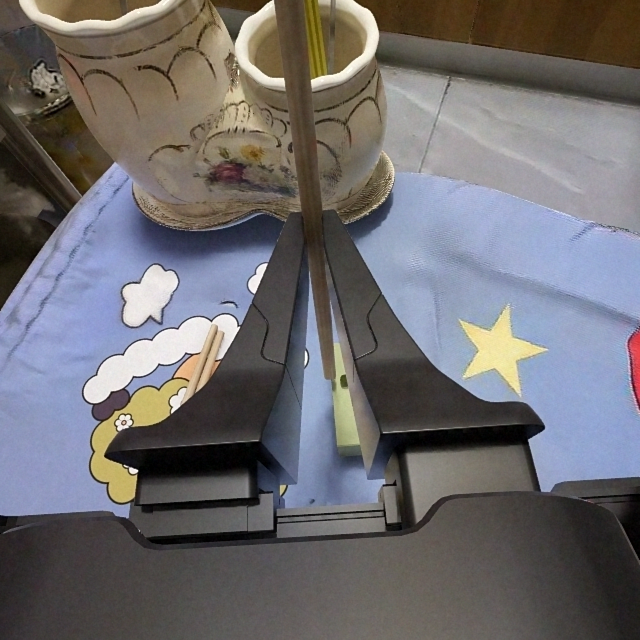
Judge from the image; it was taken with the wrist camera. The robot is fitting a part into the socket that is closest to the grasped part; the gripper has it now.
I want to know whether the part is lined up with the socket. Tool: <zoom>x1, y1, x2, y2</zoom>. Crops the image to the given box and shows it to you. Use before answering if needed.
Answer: <zoom>280, 340, 380, 440</zoom>
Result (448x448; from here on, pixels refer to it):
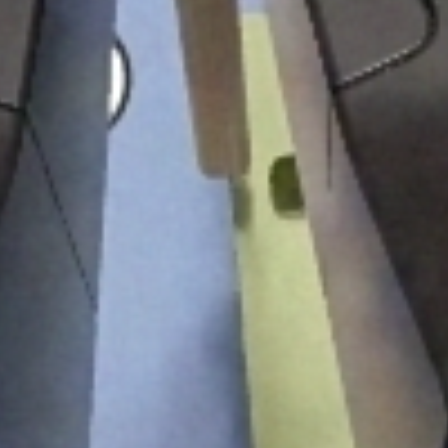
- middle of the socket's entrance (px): (304, 186)
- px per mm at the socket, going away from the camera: 7.9
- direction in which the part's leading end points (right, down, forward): [0.06, 0.46, 0.89]
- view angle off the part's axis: 20.7 degrees
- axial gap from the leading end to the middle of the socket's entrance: 11.0 mm
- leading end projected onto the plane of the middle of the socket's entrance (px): (229, 183)

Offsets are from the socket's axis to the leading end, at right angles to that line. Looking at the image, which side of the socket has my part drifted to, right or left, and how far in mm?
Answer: Left, 9.0 mm

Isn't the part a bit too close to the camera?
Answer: No

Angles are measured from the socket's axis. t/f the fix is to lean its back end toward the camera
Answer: true

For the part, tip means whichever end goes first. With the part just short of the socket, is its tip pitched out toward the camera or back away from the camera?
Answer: Out toward the camera
